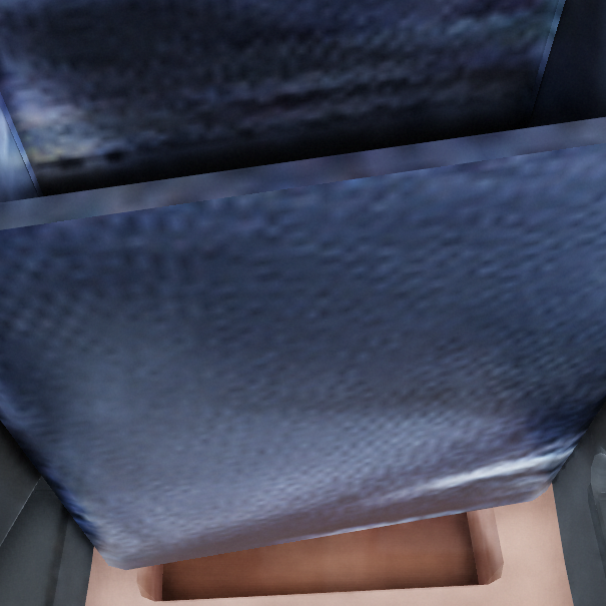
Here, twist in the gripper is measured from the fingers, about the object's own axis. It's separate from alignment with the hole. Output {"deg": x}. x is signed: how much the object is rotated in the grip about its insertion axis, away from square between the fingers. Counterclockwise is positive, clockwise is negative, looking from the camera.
{"deg": 9.5}
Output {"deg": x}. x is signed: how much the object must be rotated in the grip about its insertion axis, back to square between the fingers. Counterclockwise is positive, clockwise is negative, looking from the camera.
{"deg": -9.5}
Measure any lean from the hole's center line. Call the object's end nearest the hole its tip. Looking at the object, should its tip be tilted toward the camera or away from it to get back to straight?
away
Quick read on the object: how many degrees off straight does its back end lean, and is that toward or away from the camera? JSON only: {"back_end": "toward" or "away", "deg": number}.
{"back_end": "away", "deg": 3.4}
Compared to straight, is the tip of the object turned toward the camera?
Yes
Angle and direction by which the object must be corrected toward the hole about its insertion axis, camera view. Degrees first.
6.7° clockwise
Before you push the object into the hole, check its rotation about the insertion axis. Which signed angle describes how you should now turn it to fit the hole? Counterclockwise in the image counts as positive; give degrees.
-6.7°
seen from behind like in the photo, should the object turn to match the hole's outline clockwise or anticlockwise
clockwise
